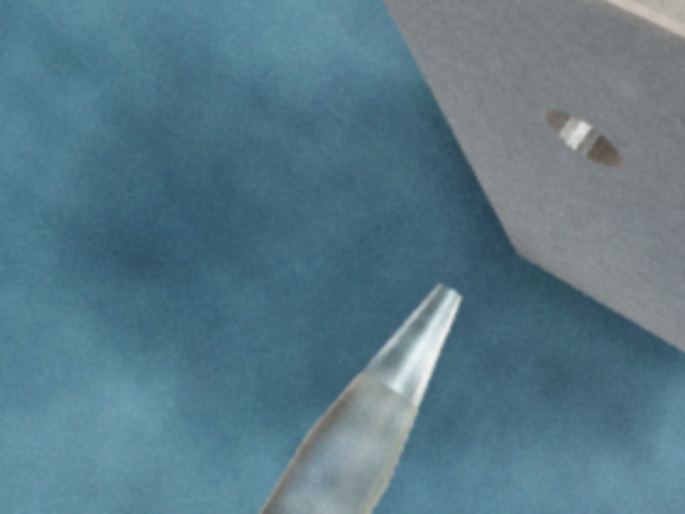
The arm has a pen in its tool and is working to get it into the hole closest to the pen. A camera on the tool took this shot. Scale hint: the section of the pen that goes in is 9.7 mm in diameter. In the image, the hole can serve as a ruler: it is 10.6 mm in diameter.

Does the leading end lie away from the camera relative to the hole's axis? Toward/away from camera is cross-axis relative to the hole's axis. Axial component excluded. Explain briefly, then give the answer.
Leading end at (449, 291), hole at (583, 139)
Gap along the axis ≈ 24.6 mm
Pushed straight in, it lands at (579, 107)
Its miss has a component of 23.4 px toward the camera
Scale that way ≈ 2.77 px/mm
Offset = 23.4 / 2.77 = 8.4 mm
Answer: No
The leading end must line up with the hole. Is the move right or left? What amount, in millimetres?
Right, 2.4 mm
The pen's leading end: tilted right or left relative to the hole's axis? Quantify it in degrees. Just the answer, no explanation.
Left, 4°
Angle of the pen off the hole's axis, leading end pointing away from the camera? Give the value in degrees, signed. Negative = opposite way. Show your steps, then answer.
If it were straight, the pen would be seen about 82° from end-on
It's seen about 78° from end-on
Its rear end leans 82 - 78 = 4° toward the camera, so its leading end points away from the camera
Answer: +4
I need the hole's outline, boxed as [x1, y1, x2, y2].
[544, 109, 623, 167]
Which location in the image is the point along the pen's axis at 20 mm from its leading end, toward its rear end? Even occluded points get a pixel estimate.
(350, 454)
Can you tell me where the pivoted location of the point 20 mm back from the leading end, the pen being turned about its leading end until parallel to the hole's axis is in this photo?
(339, 447)
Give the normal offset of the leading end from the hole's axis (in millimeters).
8.8 mm
